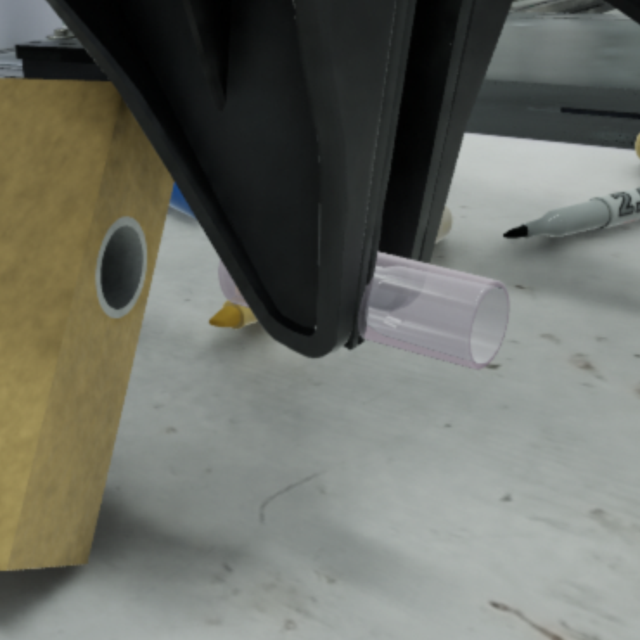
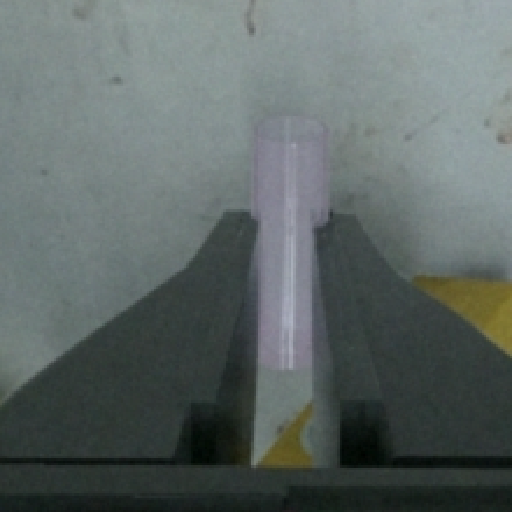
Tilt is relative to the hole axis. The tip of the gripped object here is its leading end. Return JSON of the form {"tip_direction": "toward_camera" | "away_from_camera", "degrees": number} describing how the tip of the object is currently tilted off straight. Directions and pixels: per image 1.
{"tip_direction": "away_from_camera", "degrees": 16}
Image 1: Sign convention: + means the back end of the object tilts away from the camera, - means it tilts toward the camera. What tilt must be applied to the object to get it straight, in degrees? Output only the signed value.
+16
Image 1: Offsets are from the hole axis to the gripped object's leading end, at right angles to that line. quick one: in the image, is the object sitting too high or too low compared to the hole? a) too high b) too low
a
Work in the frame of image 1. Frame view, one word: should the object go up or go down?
down
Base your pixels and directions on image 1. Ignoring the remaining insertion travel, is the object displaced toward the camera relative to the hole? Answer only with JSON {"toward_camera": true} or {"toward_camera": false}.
{"toward_camera": false}
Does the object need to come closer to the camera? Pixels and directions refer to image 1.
Yes.
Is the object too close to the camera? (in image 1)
No.
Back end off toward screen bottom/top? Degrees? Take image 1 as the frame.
Toward screen bottom, 6°
